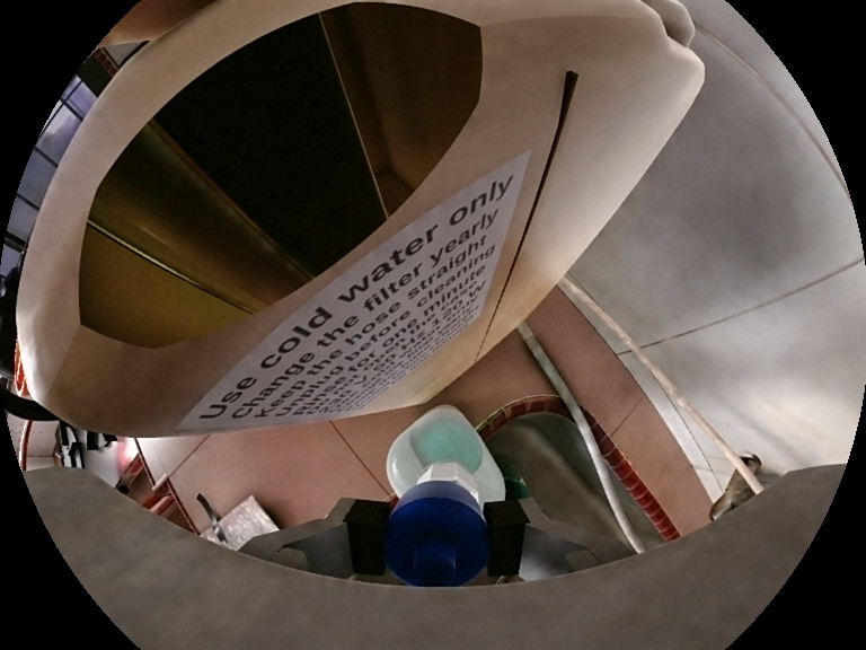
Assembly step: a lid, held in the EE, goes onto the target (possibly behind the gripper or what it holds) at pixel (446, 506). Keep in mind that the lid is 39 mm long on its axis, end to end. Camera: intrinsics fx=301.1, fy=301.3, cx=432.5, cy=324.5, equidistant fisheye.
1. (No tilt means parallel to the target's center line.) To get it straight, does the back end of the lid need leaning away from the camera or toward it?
Away from the camera
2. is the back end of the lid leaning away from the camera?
no
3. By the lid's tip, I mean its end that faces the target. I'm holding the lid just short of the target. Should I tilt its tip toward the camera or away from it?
Toward the camera.
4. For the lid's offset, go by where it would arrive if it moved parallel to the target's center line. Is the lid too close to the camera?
No.
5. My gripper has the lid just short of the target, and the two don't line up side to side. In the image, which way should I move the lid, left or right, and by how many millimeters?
Right, 2.6 mm
